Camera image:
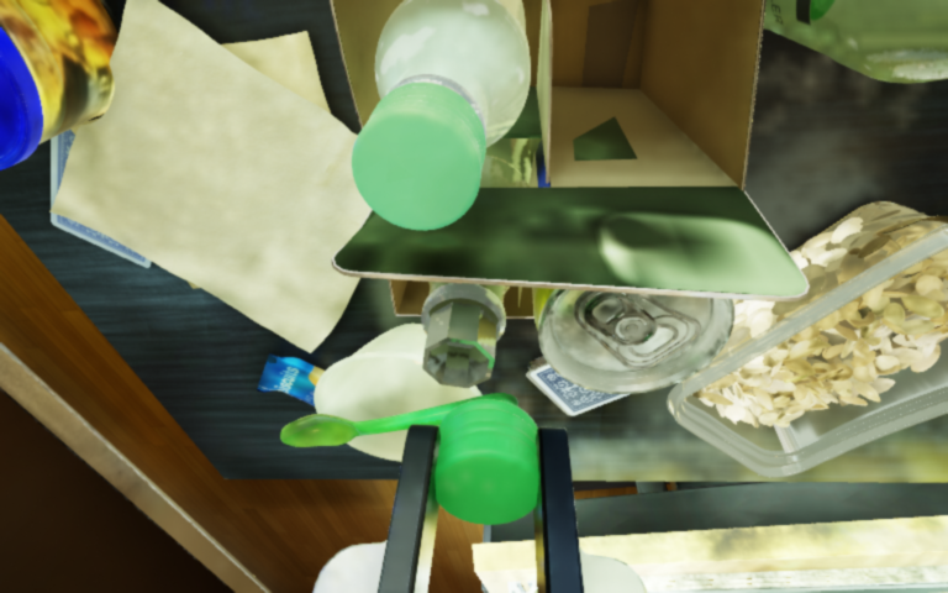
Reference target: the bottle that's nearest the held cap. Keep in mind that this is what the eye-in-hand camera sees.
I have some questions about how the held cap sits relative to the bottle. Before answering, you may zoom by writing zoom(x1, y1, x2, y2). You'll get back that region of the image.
zoom(390, 250, 640, 500)
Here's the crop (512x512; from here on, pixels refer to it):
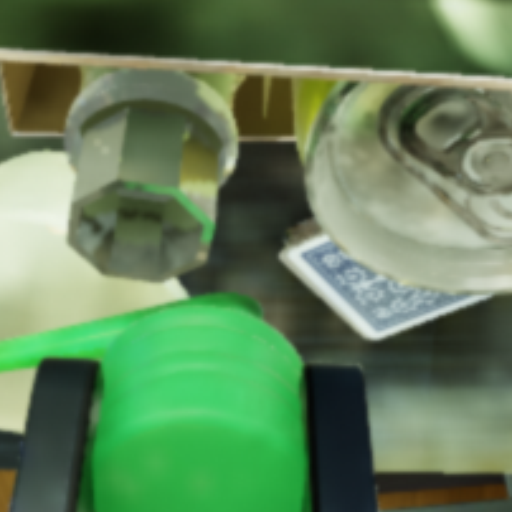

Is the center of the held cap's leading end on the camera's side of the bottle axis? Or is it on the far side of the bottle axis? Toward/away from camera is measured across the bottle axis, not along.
Far side

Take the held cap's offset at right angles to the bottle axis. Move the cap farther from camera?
No

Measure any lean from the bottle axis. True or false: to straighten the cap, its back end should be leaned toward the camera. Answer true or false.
false

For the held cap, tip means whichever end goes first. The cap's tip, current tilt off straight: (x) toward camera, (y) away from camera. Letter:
y

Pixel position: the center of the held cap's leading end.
(202, 372)

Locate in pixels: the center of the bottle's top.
(139, 234)

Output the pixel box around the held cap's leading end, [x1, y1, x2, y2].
[102, 297, 303, 441]

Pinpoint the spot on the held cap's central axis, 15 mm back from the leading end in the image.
(198, 473)

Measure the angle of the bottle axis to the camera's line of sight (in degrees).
48 degrees

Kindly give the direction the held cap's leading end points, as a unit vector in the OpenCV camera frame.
[0.06, -0.50, 0.86]

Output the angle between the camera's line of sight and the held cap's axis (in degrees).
47 degrees

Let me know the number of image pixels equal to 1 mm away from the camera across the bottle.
5.1

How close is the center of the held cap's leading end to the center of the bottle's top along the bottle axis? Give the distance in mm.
15 mm

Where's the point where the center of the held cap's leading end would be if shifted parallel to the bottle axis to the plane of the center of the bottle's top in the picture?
(207, 279)
